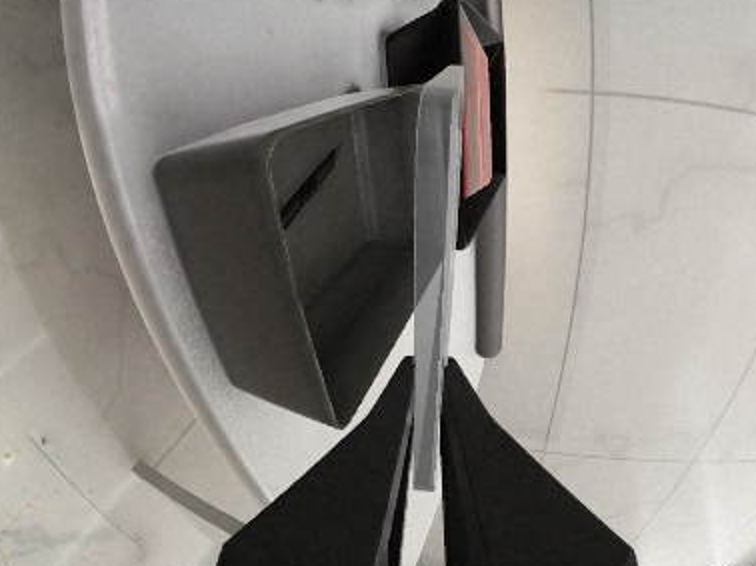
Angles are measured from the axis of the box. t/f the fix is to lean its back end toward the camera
true
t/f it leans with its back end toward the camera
false
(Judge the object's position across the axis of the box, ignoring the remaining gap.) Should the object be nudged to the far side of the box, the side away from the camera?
Yes
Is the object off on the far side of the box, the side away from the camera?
No
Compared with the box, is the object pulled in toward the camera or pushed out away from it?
Pulled in
